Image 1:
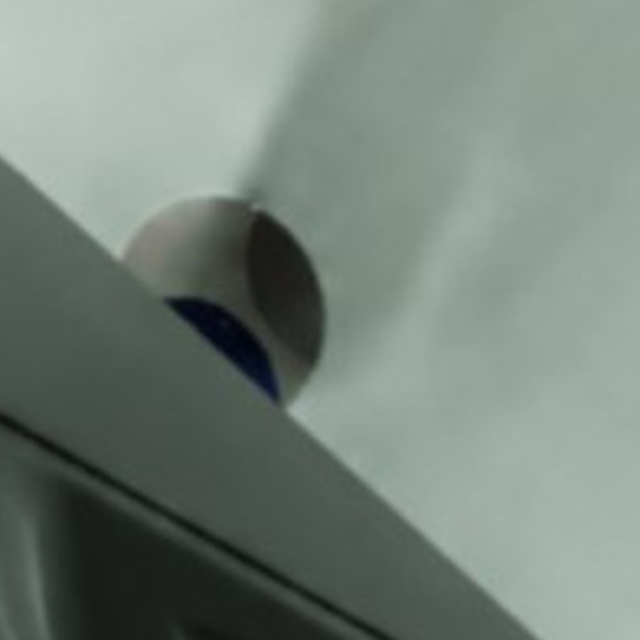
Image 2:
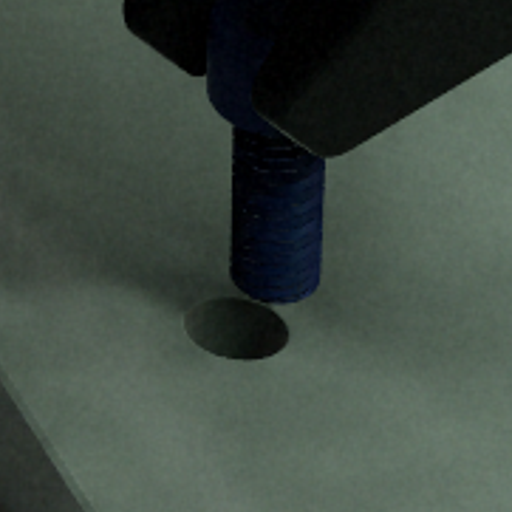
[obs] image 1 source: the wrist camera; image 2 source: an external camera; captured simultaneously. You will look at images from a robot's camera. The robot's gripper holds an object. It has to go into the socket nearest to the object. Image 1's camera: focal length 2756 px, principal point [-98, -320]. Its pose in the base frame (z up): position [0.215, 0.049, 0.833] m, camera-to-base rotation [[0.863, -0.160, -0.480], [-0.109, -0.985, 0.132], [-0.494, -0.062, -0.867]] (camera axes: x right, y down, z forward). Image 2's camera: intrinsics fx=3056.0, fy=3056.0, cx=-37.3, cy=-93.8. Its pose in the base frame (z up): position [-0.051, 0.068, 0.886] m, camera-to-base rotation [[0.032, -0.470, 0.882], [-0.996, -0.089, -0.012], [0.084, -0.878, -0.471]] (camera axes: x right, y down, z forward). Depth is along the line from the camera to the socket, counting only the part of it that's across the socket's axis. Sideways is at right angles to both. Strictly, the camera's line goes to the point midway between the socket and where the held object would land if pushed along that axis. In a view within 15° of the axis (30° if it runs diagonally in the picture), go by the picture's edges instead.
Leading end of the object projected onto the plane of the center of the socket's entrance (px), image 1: [242, 381]
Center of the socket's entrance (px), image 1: [215, 310]
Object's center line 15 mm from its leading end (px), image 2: [279, 140]

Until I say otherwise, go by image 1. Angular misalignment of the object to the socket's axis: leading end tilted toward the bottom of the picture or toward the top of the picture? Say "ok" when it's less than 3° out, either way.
Down

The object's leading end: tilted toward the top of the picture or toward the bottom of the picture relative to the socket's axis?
Down
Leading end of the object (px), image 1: [190, 402]
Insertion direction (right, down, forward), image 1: [0.49, 0.06, 0.87]
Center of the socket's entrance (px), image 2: [236, 327]

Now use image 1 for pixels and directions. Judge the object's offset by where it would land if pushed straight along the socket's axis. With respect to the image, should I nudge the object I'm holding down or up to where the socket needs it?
up

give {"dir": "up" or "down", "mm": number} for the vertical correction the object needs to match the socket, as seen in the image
{"dir": "up", "mm": 2.9}
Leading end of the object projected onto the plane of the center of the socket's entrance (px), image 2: [267, 325]
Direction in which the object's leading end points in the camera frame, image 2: [0.03, 0.84, 0.55]
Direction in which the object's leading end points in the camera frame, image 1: [0.58, 0.16, 0.80]

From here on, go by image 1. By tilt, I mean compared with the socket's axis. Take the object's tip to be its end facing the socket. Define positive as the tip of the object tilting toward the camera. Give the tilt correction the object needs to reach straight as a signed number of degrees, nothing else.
-3.3

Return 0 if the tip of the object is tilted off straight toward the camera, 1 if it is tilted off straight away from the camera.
0
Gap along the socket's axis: 5.1 mm
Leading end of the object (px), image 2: [275, 277]
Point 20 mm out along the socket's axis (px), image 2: [265, 135]
